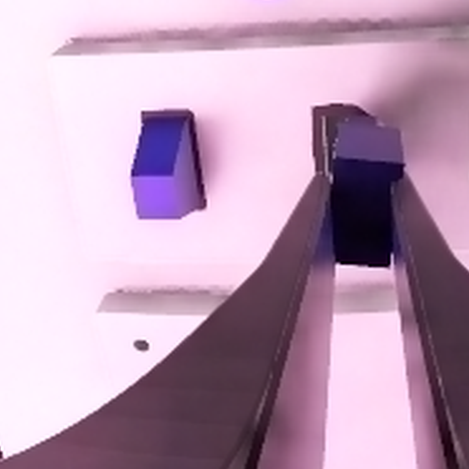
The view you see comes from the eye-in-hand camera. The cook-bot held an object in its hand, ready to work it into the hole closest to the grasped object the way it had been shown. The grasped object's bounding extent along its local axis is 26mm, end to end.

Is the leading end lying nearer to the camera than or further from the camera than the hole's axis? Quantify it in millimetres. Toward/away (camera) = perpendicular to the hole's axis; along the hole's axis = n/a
2.1 mm nearer
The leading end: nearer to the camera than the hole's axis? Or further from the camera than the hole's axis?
nearer
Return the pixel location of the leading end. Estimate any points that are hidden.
(363, 153)
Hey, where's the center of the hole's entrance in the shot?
(347, 155)
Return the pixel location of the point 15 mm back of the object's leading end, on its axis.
(363, 185)
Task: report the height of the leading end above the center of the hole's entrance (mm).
3.6
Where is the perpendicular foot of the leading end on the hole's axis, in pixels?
(347, 163)
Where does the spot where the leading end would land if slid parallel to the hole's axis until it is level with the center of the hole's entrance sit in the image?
(362, 146)
